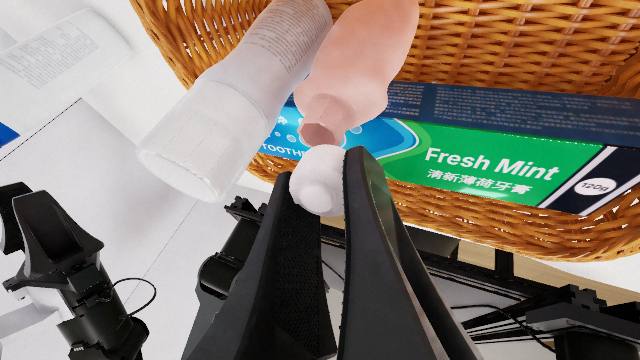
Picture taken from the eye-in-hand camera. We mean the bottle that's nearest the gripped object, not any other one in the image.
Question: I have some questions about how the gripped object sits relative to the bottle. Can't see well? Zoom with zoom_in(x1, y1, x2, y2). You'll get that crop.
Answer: zoom_in(270, 90, 410, 230)
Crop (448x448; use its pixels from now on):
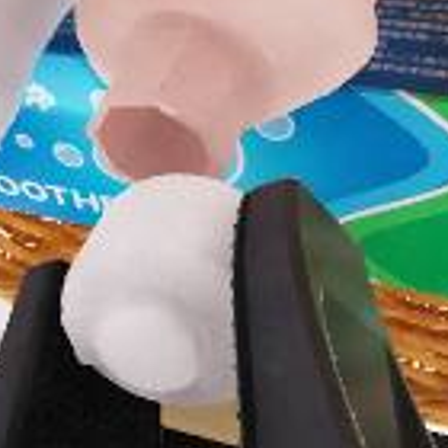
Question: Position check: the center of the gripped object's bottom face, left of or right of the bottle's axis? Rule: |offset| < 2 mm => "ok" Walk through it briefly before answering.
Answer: Leading end at (193, 258), bottle at (154, 151)
Gap along the axis ≈ 13.3 mm
Pushed straight on, it lands at (226, 181)
Its miss has a component of 77.9 px right
Scale that way ≈ 7.36 px/mm
Offset = 77.9 / 7.36 = 10.6 mm
Answer: Right
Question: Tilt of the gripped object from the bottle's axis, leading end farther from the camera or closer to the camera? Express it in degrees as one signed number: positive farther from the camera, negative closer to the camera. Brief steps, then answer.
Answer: If it were straight, the gripped object would be seen about 58° from end-on
It's seen about 39° from end-on
Its tail end leans 58 - 39 = 19° closer to the camera, so its leading end points farther from the camera
Answer: +19
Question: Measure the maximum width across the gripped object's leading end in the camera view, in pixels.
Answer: 199 px
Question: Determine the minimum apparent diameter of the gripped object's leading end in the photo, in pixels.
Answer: 156 px
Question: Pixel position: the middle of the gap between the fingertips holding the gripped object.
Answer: (183, 255)
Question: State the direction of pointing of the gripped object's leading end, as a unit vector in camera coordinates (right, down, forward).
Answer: [0.27, -0.60, 0.75]
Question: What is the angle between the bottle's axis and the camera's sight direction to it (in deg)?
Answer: 53°
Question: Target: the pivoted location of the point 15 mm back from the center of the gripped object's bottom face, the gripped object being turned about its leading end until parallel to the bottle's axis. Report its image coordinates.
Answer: (151, 357)
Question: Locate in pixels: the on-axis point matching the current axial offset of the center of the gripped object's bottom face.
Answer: (117, 225)
